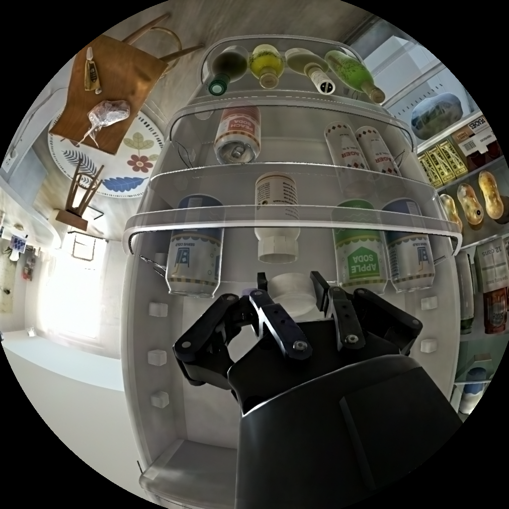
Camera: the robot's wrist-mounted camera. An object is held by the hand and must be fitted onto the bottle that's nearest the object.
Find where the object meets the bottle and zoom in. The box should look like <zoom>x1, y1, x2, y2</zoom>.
<zoom>230, 220, 330, 320</zoom>
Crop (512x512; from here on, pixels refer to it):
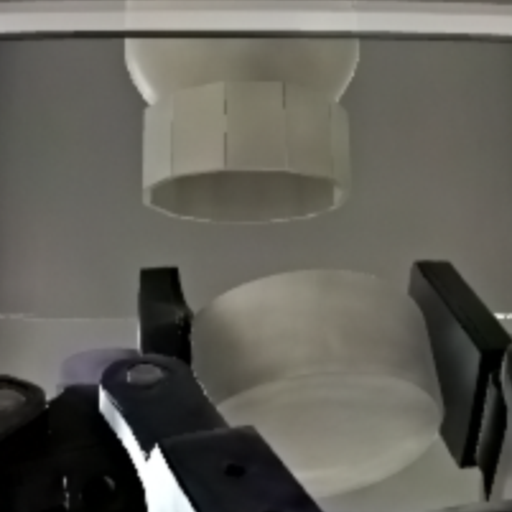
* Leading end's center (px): (300,349)
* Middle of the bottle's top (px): (245,199)
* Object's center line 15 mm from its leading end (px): (310,424)
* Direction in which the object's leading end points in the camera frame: [-0.01, -0.70, 0.72]
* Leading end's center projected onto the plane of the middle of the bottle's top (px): (298,197)
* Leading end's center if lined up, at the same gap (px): (245,350)
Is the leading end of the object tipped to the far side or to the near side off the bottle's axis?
Far side
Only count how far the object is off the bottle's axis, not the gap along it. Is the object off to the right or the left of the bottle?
It's off to the right.
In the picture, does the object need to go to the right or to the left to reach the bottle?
It needs to go to the left.
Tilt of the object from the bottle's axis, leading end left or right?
Left
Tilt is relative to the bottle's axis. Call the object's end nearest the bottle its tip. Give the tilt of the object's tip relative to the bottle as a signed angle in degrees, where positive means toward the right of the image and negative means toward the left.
-6°
